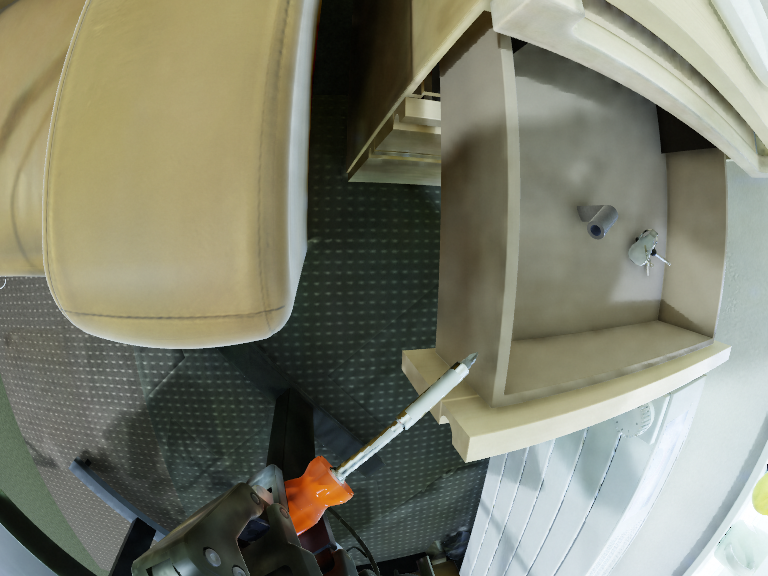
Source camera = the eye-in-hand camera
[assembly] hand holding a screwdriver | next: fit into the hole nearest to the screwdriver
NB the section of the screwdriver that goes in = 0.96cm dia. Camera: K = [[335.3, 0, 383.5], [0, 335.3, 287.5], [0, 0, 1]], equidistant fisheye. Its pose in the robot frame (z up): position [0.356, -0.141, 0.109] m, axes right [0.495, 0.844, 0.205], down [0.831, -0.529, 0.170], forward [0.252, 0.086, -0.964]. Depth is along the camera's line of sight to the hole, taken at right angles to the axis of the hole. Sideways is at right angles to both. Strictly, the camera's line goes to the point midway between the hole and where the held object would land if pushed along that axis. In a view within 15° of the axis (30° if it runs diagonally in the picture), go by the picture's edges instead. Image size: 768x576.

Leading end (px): [478, 352]
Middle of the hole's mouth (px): [595, 230]
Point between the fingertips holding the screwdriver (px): [284, 494]
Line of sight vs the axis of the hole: 38 deg
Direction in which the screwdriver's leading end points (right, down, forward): [0.76, -0.57, 0.31]
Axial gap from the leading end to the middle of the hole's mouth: 154.7 mm
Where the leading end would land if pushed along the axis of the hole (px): [596, 229]
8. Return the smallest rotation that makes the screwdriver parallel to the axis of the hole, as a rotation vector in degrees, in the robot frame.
[1, 0, -1]
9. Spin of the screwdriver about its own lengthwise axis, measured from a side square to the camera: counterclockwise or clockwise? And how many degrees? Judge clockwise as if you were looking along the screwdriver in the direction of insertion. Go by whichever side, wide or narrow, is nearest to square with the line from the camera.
16 deg counterclockwise
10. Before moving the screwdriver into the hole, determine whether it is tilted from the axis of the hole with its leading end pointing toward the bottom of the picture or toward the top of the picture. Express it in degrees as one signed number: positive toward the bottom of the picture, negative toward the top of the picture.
-1
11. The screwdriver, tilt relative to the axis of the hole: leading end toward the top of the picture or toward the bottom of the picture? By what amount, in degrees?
1 deg up
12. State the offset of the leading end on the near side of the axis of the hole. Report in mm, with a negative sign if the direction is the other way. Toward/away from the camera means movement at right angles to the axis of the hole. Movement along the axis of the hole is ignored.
2.0
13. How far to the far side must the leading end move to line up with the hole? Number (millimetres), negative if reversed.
2.0
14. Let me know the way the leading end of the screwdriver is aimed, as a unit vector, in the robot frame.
[-0.02, 0.97, -0.24]
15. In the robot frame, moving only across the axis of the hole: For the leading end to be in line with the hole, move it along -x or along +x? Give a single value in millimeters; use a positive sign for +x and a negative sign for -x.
1.2
